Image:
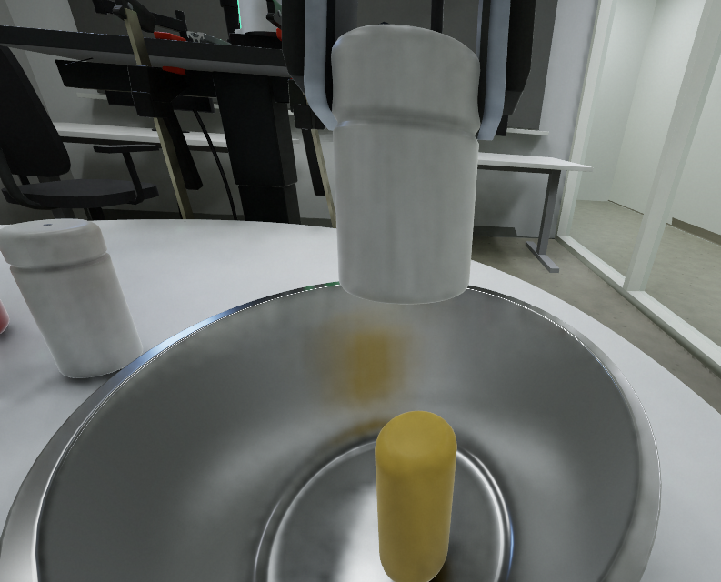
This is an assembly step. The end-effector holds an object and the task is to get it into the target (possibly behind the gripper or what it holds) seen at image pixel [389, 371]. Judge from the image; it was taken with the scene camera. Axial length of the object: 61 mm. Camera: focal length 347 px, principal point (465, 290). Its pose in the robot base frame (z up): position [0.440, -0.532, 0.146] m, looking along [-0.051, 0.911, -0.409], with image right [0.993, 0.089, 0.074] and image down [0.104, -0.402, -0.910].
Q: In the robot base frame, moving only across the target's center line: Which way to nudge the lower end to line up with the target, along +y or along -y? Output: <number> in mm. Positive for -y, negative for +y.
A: 6.1

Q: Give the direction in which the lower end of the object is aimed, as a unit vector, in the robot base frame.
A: [0.02, -0.13, -0.99]

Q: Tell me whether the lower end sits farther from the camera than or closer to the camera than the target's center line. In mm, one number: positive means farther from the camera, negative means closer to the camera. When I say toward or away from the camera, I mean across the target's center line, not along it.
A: 4.9

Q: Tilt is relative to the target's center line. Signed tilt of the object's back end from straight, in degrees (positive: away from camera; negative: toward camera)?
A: +8°

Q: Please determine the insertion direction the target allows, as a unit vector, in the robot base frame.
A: [0.00, 0.00, -1.00]

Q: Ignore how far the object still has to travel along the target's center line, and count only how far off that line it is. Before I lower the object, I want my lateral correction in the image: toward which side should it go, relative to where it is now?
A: The left.

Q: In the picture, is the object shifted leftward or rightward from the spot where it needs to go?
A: It's shifted rightward.

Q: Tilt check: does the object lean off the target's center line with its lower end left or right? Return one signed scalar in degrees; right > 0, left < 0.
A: -1

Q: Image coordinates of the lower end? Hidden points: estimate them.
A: (405, 286)

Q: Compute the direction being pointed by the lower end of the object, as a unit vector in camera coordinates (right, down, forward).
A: [-0.06, 0.96, 0.28]

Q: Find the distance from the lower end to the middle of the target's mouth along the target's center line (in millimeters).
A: 26.6 mm

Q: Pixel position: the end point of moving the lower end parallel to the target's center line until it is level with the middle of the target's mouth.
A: (405, 361)
